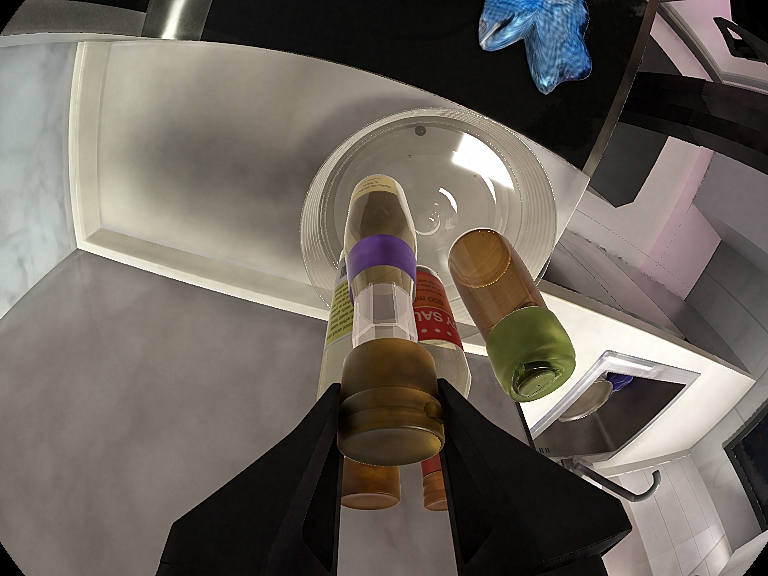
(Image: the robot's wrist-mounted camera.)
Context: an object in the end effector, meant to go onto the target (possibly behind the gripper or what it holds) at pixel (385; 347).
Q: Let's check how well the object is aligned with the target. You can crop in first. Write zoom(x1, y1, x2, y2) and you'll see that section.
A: zoom(310, 270, 540, 500)
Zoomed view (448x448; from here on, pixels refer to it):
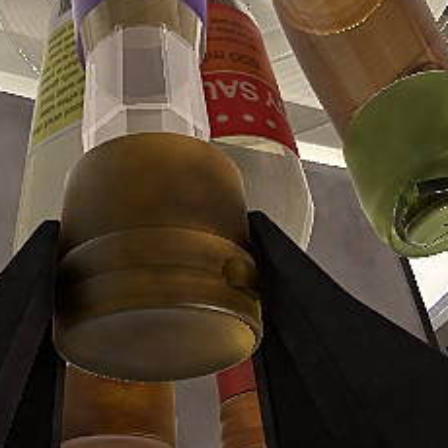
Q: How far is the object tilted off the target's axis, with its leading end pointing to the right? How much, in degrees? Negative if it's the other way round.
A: 1
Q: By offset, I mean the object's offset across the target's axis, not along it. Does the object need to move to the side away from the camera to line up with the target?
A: Yes
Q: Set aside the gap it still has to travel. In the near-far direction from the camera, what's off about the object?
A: It's too near the camera.
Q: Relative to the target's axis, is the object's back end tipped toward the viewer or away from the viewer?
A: Away
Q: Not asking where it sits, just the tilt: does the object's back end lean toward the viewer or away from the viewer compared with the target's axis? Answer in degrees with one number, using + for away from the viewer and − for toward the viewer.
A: 4
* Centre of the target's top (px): (146, 151)
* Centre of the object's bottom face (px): (153, 190)
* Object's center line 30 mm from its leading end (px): (157, 333)
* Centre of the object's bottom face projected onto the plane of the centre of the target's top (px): (150, 136)
